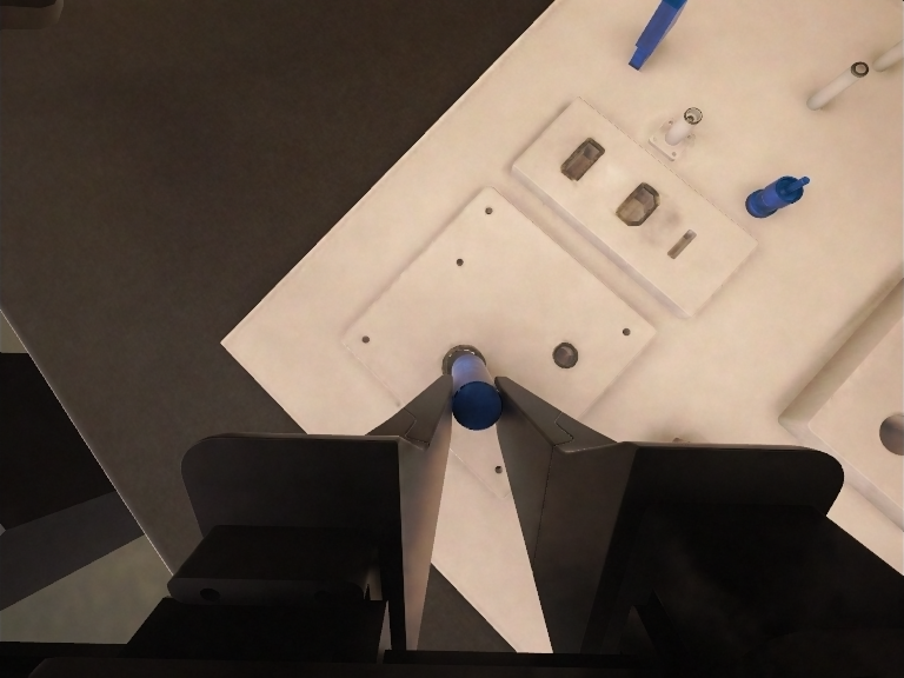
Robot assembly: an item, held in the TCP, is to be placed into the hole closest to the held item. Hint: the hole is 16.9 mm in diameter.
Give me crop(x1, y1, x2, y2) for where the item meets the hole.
crop(420, 320, 540, 440)
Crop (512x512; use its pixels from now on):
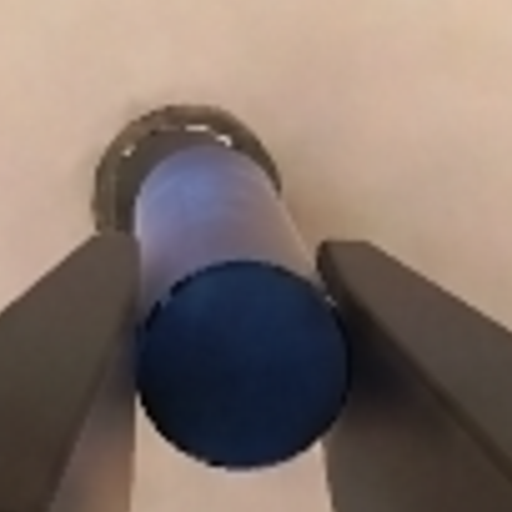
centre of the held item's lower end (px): (207, 215)
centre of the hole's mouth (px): (183, 199)
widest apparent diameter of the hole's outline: 151 px
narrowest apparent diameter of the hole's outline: 148 px
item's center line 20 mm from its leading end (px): (218, 264)
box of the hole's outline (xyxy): [109, 125, 259, 275]
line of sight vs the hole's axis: 1°
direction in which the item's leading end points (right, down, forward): [0.00, -0.13, 0.99]

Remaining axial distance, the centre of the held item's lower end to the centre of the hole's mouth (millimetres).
Hard to tell from nearly end-on: probably 0 to 13 mm. A side view would settle it.
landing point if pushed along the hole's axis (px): (206, 214)

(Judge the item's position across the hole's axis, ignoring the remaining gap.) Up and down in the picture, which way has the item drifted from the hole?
Down

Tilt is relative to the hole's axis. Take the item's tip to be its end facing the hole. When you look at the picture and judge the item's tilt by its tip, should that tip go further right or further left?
The tip should go further right.

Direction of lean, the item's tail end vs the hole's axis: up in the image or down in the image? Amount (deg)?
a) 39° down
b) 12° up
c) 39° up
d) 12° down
d

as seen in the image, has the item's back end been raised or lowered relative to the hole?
it's been lowered.
